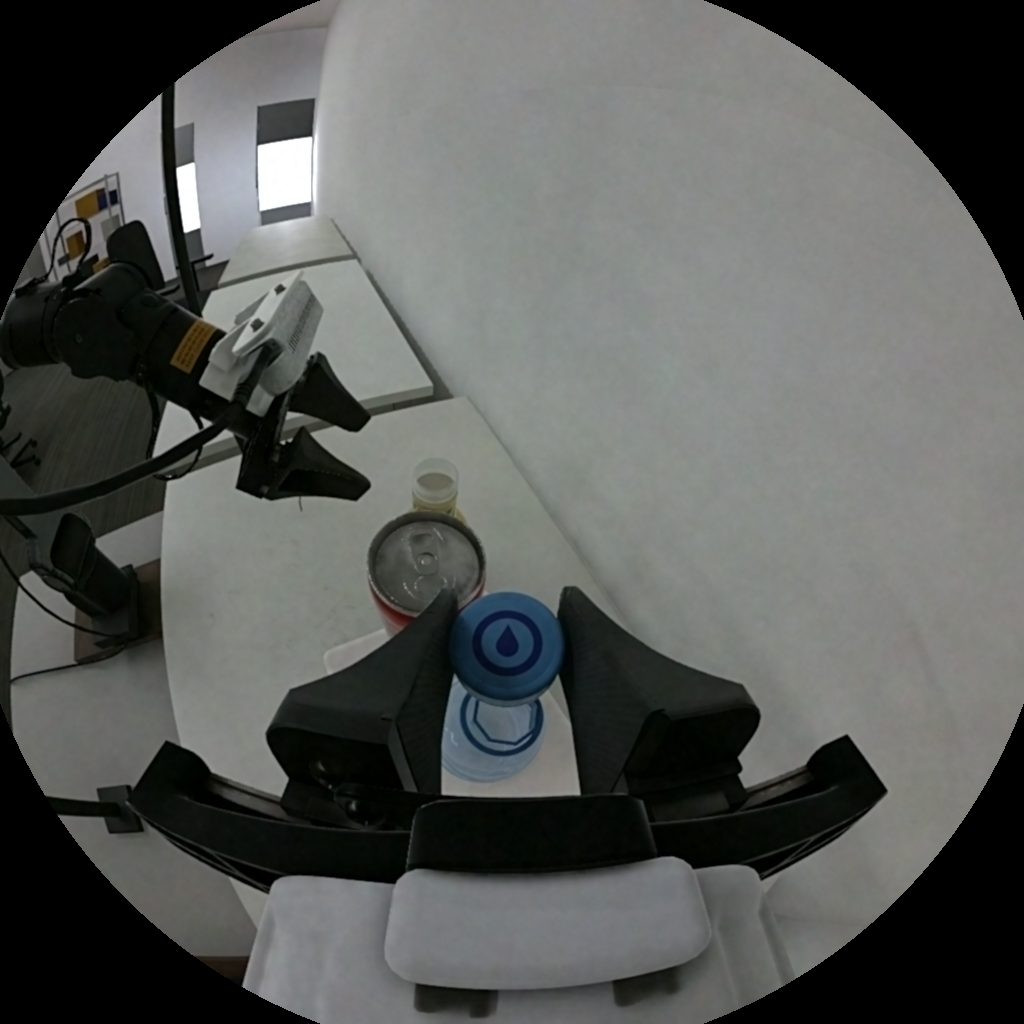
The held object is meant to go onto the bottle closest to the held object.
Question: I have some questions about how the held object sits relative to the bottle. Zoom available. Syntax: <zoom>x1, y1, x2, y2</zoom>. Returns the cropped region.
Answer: <zoom>390, 570, 600, 780</zoom>
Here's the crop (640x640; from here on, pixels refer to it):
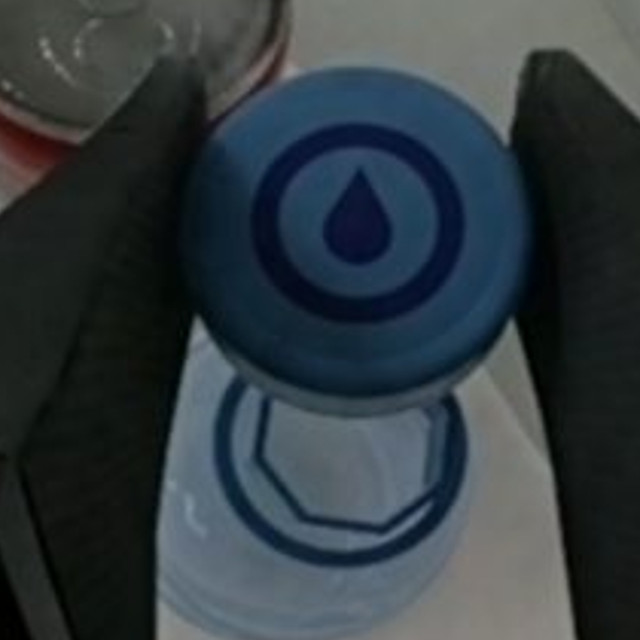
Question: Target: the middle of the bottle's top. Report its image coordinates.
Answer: (356, 434)
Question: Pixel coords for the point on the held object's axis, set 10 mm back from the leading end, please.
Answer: (357, 231)
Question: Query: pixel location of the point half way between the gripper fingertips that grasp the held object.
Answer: (354, 154)
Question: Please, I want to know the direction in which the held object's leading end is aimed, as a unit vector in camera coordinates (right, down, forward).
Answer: [-0.04, 0.59, 0.80]
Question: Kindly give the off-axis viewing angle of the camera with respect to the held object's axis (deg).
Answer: 15°
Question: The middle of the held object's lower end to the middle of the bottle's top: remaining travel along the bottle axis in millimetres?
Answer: Can't tell exactly from nearly end-on: probably 28 to 43 mm. A look from the side would settle it.
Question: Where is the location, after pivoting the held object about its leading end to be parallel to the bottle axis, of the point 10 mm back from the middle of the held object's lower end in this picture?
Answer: (373, 231)
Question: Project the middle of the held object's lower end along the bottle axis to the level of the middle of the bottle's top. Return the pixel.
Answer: (311, 325)
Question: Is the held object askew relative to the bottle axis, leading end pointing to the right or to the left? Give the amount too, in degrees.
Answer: Right, 8°
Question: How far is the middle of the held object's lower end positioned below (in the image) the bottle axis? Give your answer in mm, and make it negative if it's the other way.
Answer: -13
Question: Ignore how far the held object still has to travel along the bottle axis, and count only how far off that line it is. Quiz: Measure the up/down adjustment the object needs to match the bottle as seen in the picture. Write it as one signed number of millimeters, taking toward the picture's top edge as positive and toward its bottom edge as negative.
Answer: -13 mm
